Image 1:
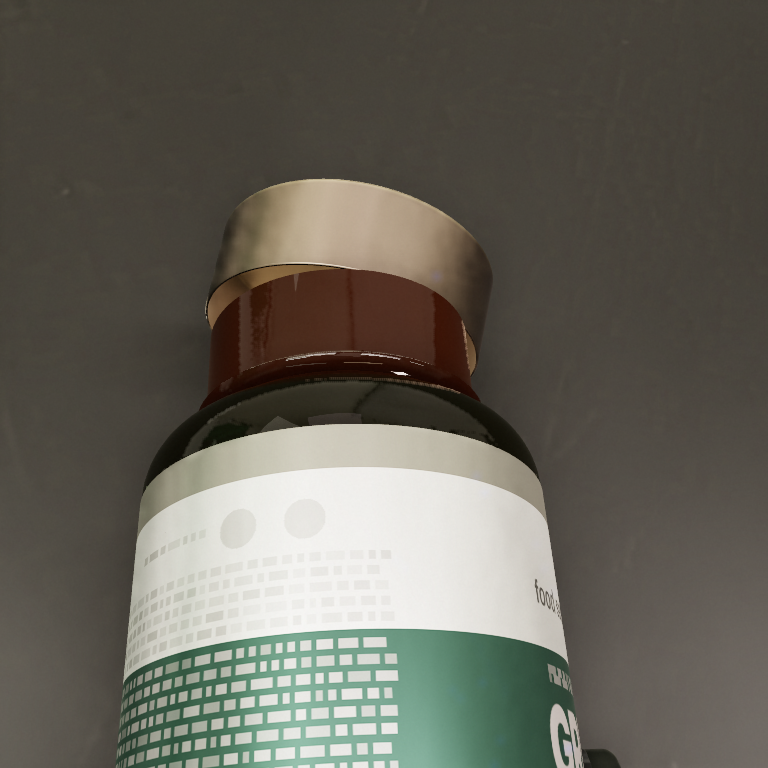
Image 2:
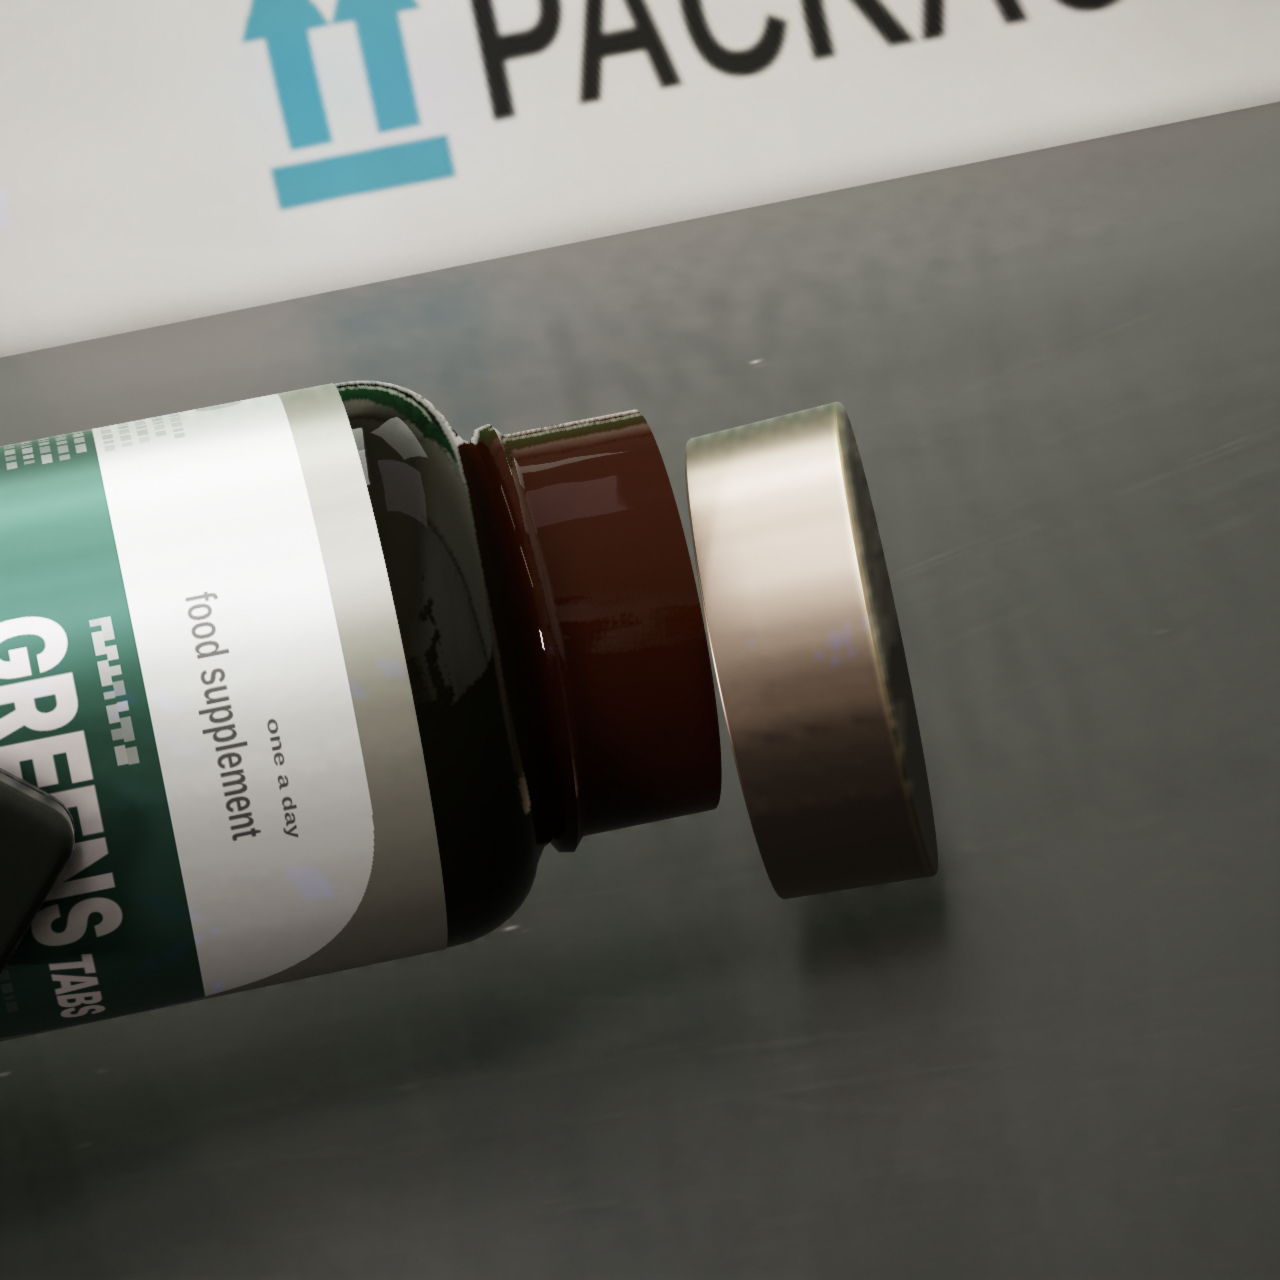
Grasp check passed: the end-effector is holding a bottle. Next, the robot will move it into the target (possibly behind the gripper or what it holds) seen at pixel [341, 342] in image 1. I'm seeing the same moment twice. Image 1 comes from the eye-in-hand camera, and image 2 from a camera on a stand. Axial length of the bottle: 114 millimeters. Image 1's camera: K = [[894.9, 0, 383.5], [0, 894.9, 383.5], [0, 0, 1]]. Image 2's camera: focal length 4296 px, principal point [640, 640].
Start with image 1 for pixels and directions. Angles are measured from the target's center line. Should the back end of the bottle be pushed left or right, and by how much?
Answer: Left, 12°

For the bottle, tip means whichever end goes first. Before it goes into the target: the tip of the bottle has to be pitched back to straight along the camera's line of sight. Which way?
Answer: Toward the lens

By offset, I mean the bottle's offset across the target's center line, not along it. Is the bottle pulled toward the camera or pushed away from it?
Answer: pulled
